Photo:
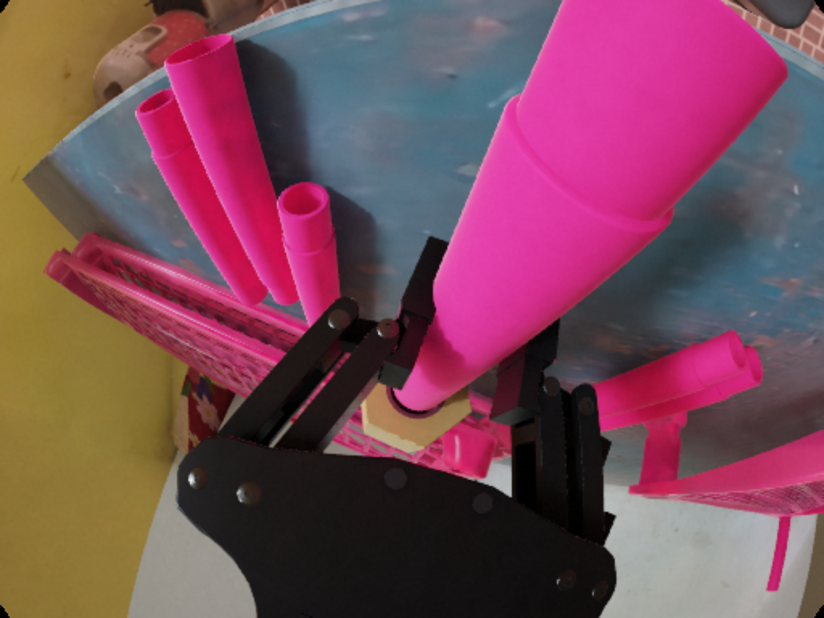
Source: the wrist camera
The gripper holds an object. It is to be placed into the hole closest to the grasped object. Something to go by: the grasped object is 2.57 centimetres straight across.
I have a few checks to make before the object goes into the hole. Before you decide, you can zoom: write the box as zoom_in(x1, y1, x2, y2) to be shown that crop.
zoom_in(320, 260, 490, 430)
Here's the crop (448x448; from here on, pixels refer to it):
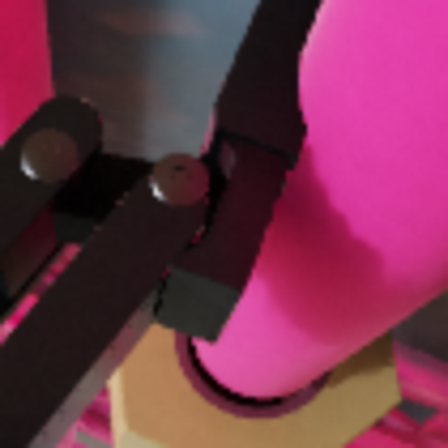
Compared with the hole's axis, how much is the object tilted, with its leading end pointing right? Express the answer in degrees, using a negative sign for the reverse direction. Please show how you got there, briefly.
Leading end at (262, 328)
50 mm back along its center line: (323, 255)
If it were straight, that would be at (329, 243)
The difference has a component of 7.0 px left
At about 7.35 px/mm, that's 7.0 / 7.35 = 1.0 mm
Its rear end leans asin(1.0 / 50) = 1° that way, so its leading end points right
Final answer: 1
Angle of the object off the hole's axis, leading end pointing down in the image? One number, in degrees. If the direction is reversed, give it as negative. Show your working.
Leading end at (262, 328)
50 mm back along its center line: (323, 255)
If it were straight, that would be at (329, 243)
The difference has a component of 12.6 px down in the image
At about 7.19 px/mm, that's 12.6 / 7.19 = 1.8 mm
Its rear end leans asin(1.8 / 50) = 2° that way, so its leading end points up in the image
Final answer: -2
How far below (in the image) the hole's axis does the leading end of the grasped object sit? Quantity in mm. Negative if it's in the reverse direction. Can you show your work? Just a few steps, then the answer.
Leading end at (262, 328), hole at (257, 337)
Gap along the axis ≈ 4.5 mm
Pushed straight in, it lands at (258, 334)
Its miss has a component of 3.0 px up in the image
Scale that way ≈ 5.18 px/mm
Offset = 3.0 / 5.18 = 0.6 mm
Final answer: -0.6
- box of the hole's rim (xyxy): [186, 268, 327, 407]
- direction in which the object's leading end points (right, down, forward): [-0.14, 0.40, 0.91]
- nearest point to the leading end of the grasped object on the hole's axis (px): (262, 331)
